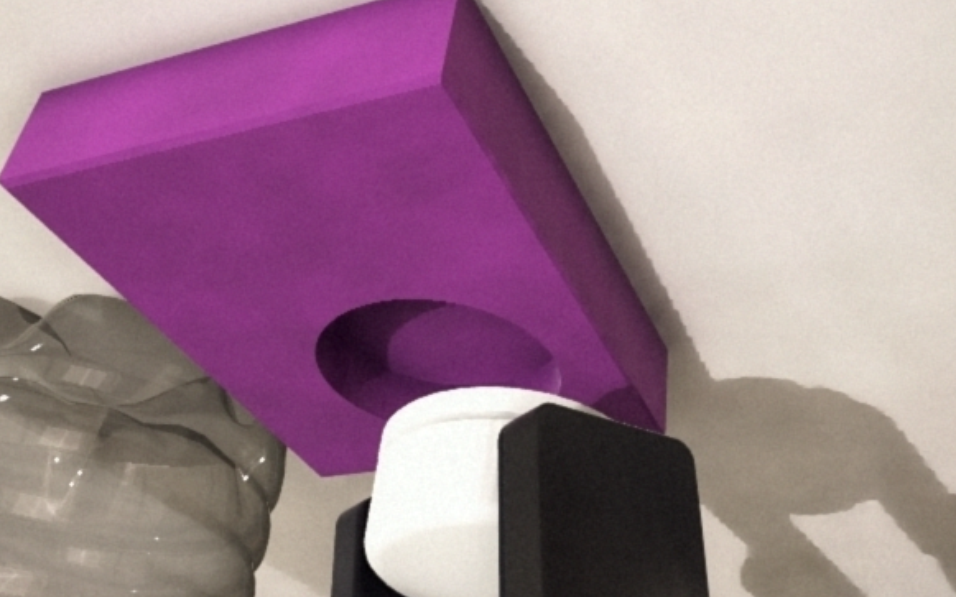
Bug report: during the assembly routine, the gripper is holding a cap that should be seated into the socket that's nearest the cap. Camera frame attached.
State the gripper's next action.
Move the cap 11.1 mm left and 25.2 mm away from the camera. Then slide it straight in.

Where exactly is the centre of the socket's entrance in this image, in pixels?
(437,372)

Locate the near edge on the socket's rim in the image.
(444,301)

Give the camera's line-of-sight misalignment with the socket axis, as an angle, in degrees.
58.5°

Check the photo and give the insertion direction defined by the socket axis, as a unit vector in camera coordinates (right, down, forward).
[0.09, -0.78, 0.62]

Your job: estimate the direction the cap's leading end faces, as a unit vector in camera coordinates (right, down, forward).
[0.08, -0.78, 0.62]

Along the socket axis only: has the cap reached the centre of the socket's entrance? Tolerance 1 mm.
no

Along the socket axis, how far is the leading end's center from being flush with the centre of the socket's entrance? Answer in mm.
25.2 mm

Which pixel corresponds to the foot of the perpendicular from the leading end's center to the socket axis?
(410,531)

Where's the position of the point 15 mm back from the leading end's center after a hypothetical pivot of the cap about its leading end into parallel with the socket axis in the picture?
(496,576)

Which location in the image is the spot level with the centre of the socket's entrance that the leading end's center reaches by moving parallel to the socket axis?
(531,283)
